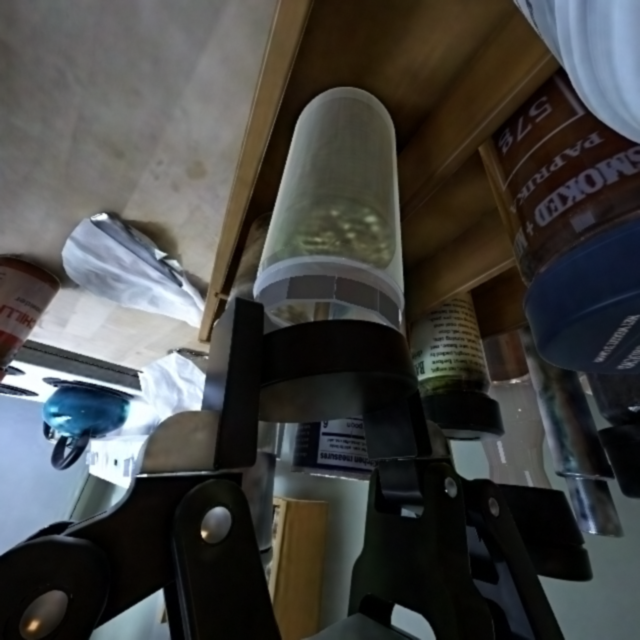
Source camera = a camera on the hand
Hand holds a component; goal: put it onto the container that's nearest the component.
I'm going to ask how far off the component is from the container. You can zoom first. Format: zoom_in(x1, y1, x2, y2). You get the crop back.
zoom_in(190, 210, 440, 460)
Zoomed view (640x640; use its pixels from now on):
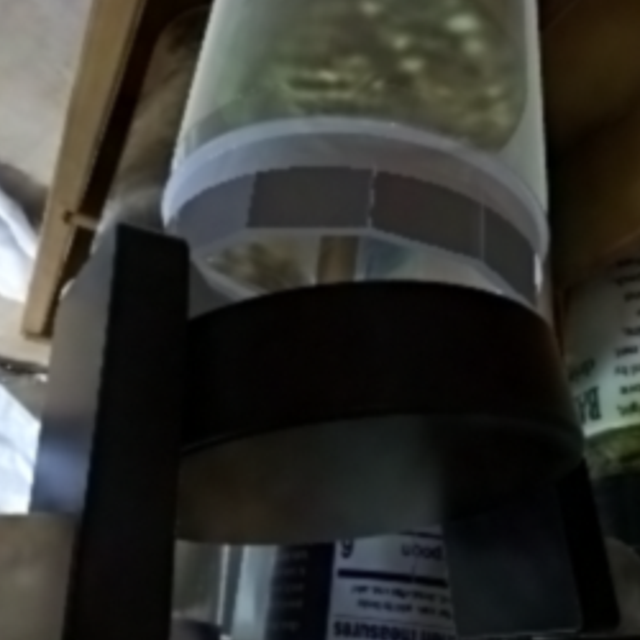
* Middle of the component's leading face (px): [338, 388]
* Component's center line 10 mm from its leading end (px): [348, 472]
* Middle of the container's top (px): [342, 329]
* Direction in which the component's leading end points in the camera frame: [-0.11, -0.85, 0.51]
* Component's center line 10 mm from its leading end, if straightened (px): [329, 473]
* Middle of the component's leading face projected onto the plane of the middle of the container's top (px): [343, 342]
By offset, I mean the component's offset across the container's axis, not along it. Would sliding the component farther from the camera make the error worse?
Yes
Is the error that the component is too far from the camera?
Yes
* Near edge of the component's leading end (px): [348, 275]
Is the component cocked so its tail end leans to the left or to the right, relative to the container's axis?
Right
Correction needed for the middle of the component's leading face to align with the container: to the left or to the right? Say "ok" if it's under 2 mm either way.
ok
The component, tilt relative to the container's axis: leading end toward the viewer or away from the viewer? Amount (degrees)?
3° away
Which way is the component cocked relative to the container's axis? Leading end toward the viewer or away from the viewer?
Away
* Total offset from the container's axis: 3.6 mm
